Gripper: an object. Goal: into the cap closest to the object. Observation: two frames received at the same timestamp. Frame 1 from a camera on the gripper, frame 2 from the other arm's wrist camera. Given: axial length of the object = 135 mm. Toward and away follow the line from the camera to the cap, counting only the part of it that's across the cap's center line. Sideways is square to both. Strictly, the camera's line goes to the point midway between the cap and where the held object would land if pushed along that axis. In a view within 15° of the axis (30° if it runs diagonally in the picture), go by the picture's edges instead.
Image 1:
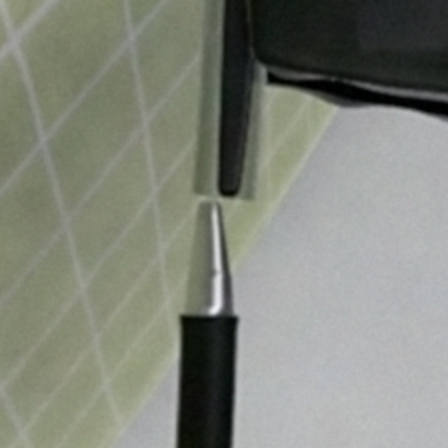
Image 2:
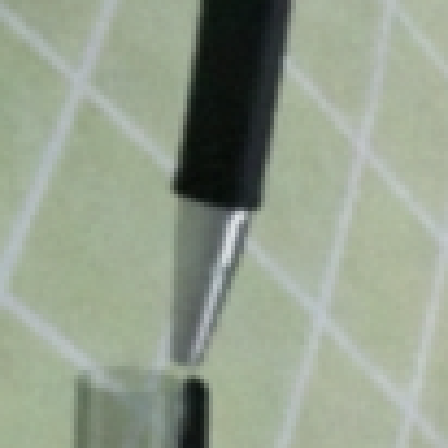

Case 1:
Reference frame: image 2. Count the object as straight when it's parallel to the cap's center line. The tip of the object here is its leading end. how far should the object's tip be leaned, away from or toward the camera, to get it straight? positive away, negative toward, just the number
-2°
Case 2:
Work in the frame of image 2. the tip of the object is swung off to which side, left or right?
left
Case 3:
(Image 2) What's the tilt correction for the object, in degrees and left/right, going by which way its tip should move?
8° right
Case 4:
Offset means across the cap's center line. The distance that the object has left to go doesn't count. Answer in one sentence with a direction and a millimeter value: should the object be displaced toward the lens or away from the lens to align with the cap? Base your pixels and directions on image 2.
It should be displaced 5.0 mm toward the lens.
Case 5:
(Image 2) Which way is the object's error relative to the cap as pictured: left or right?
Right
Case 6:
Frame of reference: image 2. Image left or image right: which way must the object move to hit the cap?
Image left
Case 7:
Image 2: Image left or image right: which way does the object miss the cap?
Image right
